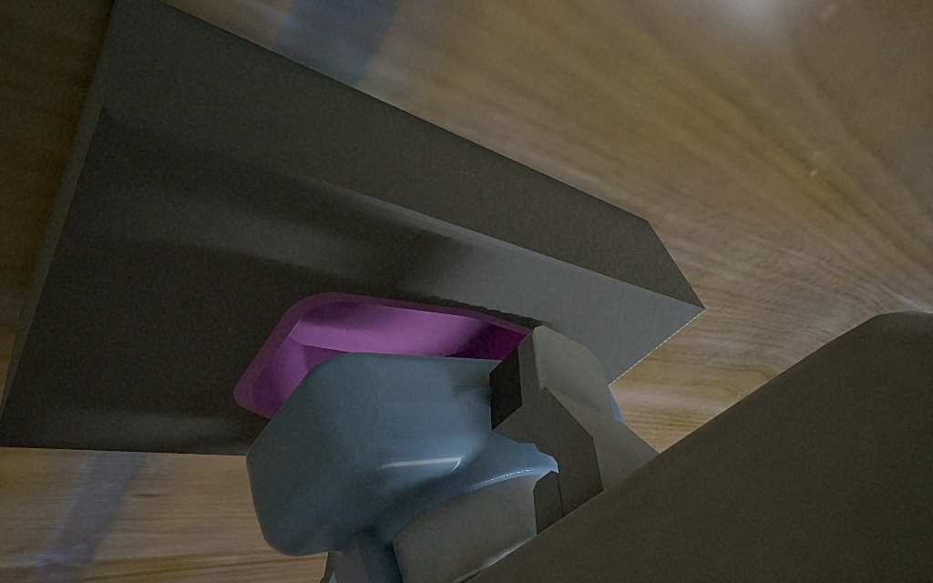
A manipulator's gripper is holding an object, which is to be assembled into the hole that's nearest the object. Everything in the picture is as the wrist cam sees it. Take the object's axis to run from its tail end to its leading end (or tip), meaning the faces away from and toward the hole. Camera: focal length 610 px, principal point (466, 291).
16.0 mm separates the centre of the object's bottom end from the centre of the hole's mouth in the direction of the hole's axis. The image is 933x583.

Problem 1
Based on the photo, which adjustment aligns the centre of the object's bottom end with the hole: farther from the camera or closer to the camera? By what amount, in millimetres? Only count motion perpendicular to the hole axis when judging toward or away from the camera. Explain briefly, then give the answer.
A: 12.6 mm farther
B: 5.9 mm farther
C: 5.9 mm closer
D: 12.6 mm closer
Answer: Leading end at (432, 411), hole at (420, 382)
Gap along the axis ≈ 16.0 mm
Pushed straight in, it lands at (417, 357)
Its miss has a component of 24.9 px closer to the camera
Scale that way ≈ 1.97 px/mm
Offset = 24.9 / 1.97 = 12.6 mm
=> A

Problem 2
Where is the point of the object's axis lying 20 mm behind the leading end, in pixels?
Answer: (461, 489)

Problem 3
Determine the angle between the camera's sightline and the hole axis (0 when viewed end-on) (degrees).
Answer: 60

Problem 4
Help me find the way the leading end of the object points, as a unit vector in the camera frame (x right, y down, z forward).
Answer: [-0.36, -0.77, 0.53]

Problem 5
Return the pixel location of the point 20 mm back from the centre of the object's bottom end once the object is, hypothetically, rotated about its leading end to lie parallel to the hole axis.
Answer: (454, 490)
